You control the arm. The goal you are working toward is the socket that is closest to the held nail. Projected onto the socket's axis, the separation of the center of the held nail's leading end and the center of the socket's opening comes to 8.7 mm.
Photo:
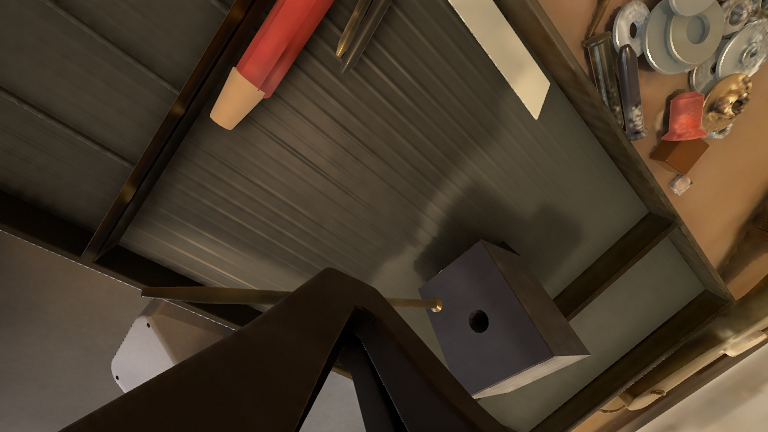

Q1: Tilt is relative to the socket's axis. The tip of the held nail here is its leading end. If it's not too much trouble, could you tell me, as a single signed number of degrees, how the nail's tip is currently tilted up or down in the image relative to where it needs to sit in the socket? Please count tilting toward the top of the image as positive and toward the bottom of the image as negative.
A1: +3°

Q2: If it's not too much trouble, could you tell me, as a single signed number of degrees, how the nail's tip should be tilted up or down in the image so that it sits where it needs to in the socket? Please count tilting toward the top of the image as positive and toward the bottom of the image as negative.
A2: -3°

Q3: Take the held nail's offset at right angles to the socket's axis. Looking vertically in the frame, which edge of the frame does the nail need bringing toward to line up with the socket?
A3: The bottom edge

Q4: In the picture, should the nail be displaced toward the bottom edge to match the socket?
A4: Yes

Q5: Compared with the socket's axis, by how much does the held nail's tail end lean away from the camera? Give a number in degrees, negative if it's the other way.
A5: -8

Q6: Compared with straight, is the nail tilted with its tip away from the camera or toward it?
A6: It's tilted with its tip away from the camera.

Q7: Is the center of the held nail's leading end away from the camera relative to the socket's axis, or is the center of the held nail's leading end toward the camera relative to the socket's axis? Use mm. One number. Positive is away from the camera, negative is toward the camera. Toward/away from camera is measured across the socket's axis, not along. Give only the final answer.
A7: +9.8

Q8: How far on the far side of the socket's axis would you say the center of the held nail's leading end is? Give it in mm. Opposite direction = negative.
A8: +9.8
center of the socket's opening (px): [478, 321]
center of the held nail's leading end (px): [437, 304]
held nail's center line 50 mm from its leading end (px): [312, 299]
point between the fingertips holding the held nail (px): [349, 292]
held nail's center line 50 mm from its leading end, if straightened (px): [297, 283]
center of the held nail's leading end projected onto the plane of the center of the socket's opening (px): [453, 306]
